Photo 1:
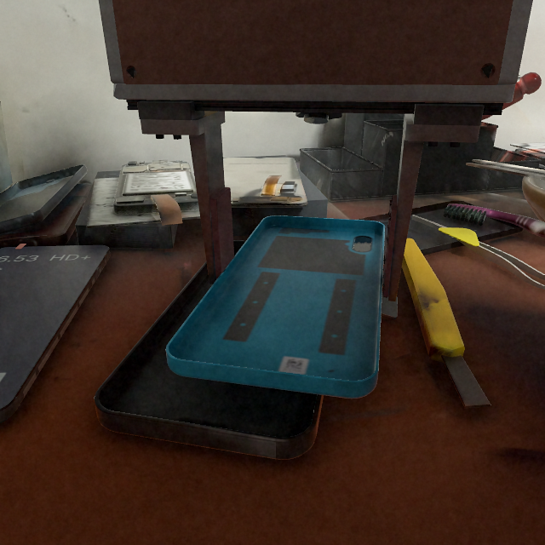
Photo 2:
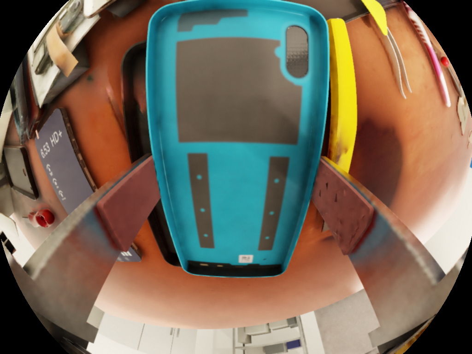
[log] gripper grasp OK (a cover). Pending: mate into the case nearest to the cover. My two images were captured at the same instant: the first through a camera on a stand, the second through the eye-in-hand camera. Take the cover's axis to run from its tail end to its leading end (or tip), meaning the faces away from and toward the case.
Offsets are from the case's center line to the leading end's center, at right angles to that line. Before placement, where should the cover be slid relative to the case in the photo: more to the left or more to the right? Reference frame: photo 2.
It should be slid more to the left.

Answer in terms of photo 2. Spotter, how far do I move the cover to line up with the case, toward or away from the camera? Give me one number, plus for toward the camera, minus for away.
-17.0 mm

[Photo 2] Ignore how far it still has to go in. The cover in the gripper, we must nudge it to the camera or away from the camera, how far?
Away from the camera, 17.0 mm.
